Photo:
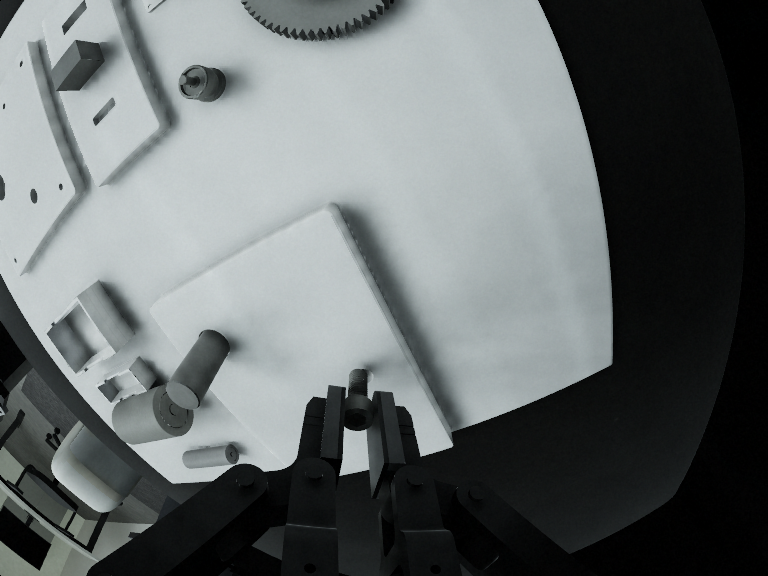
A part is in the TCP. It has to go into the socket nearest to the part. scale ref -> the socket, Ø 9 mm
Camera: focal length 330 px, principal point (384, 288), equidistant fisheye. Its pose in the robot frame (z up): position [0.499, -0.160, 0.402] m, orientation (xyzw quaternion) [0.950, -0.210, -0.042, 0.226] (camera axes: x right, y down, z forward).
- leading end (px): (358, 375)
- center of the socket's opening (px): (363, 376)
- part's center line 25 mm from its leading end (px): (357, 414)
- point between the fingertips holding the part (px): (356, 417)
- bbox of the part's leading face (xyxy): [349, 368, 367, 382]
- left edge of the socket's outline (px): (353, 376)
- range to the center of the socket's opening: 15.5 cm
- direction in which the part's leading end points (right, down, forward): [-0.05, -0.38, 0.92]
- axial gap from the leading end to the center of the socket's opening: 4.6 mm
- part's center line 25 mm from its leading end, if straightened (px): (355, 417)
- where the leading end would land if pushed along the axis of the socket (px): (358, 368)
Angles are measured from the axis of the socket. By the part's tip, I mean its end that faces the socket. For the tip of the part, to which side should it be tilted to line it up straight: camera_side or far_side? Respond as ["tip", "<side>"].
["tip", "camera_side"]
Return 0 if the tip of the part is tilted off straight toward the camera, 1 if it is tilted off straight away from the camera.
1
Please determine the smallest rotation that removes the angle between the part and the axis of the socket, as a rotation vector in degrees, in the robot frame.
[3, -3, 0]
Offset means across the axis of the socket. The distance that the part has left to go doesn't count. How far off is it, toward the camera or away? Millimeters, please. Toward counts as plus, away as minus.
+4.8 mm
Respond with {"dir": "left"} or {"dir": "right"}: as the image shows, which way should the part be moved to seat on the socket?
{"dir": "right"}
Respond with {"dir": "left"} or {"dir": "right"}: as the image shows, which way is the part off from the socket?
{"dir": "left"}
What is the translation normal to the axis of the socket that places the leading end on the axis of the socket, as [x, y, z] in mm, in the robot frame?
[-0.3, -5.3, 0.0]
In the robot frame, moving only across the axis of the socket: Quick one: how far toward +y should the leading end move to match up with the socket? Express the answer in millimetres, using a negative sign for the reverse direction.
-5.3
